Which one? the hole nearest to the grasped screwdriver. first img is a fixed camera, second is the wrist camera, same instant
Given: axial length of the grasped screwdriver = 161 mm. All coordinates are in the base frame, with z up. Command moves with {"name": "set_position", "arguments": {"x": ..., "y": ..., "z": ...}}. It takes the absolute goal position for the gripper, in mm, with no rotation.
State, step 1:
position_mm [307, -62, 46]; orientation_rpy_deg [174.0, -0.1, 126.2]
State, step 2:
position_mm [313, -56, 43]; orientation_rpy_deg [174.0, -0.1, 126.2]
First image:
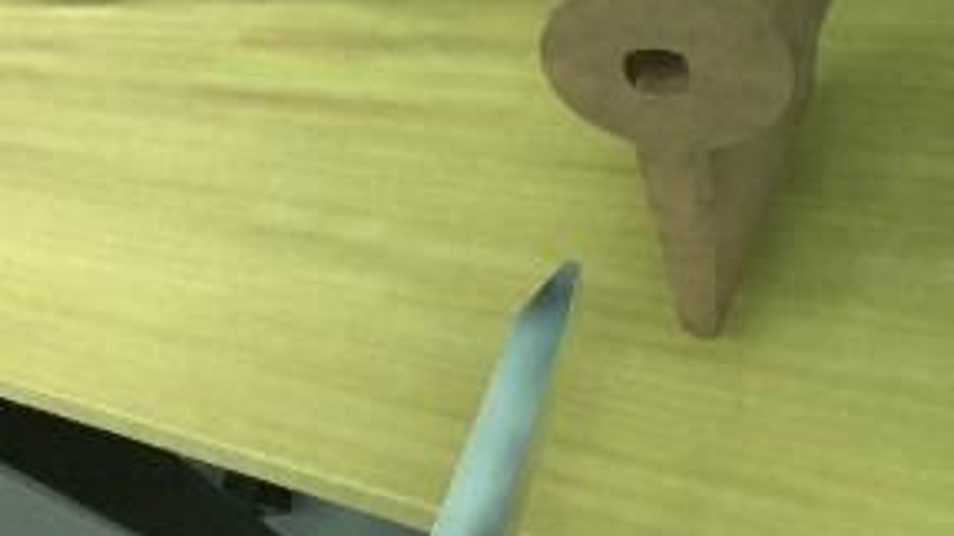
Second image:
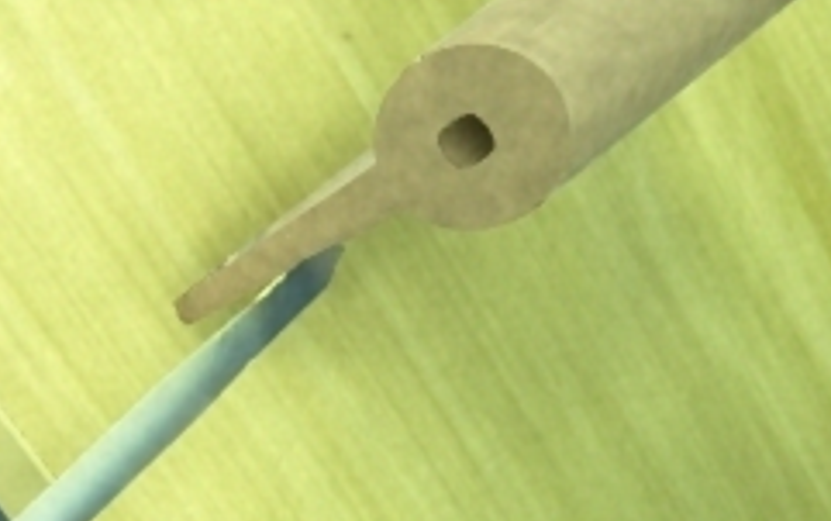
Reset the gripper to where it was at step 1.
{"name": "set_position", "arguments": {"x": 307, "y": -62, "z": 46}}
